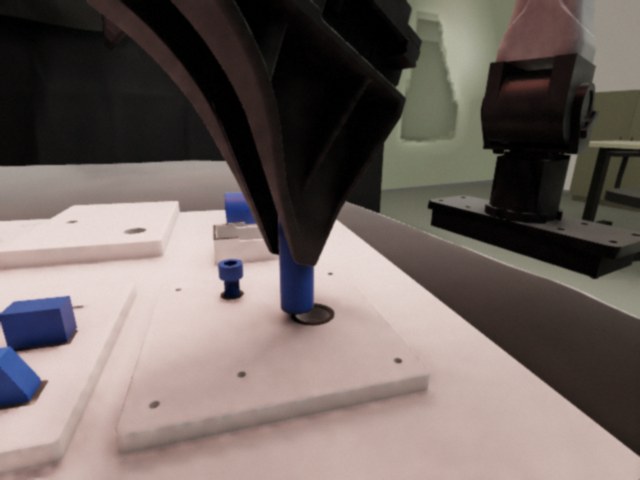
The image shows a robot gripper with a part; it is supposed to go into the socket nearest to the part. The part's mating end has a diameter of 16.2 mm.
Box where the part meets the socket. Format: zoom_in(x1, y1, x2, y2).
zoom_in(230, 250, 340, 360)
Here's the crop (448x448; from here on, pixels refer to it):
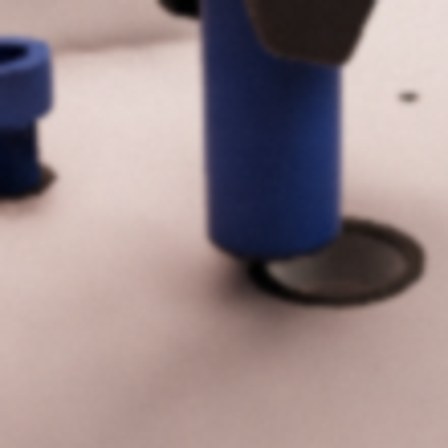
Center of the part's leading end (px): [273, 232]
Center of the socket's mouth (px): [336, 259]
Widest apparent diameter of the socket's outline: 140 px
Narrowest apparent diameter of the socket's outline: 71 px
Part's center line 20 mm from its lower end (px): [271, 76]
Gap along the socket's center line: 5 mm
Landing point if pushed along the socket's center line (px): [274, 268]
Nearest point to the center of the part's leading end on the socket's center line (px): [336, 223]

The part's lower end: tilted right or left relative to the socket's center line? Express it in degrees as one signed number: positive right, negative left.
0

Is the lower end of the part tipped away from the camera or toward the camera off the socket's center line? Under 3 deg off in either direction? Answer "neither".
neither

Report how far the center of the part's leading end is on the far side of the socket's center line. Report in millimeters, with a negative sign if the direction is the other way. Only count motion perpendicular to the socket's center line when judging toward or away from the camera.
-2
